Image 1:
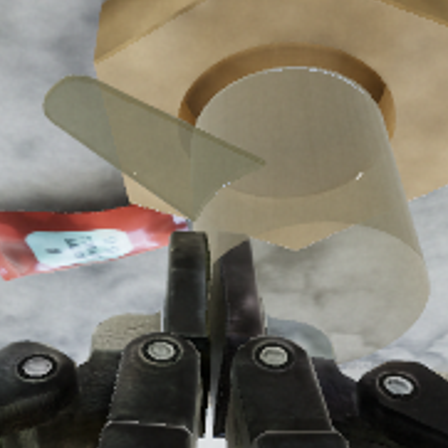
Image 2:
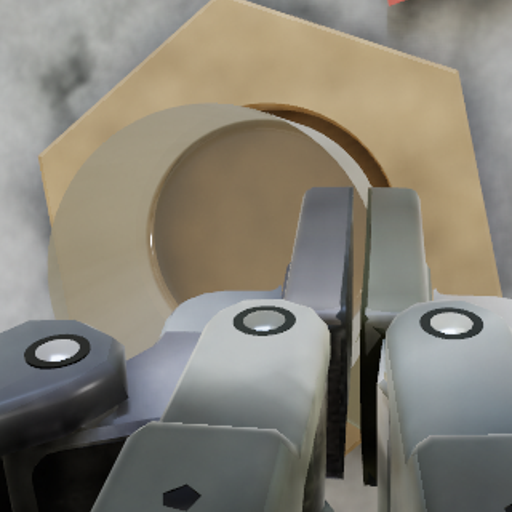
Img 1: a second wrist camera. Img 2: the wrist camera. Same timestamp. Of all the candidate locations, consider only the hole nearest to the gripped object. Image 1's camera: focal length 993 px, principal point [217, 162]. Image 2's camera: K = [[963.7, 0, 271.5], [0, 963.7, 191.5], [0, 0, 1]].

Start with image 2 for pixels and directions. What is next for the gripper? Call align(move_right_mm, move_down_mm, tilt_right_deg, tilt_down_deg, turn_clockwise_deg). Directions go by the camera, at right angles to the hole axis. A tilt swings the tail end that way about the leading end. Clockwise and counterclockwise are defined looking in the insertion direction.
align(0.0, 0.0, 3, -2, 0)
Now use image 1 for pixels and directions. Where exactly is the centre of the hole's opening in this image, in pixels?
[286, 126]
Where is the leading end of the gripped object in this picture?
[287, 136]
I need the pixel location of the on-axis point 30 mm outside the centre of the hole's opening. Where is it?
[292, 225]
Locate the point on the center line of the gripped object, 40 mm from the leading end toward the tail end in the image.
[307, 271]
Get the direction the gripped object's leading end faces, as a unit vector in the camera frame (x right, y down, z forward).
[-0.05, -0.69, 0.72]
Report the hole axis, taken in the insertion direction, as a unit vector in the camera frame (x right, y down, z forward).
[0.00, -0.72, 0.69]
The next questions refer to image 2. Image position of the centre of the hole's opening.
[266, 236]
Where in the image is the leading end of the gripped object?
[264, 237]
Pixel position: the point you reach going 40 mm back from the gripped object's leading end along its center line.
[220, 265]
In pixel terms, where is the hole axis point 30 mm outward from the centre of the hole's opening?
[246, 247]
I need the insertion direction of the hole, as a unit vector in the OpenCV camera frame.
[0.10, -0.01, 1.00]
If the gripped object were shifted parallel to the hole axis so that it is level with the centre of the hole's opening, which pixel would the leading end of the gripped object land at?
[266, 236]
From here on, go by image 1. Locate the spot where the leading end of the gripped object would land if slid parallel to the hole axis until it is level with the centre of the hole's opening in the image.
[286, 126]
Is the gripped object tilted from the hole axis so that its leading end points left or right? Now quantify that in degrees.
Left, 3 degrees
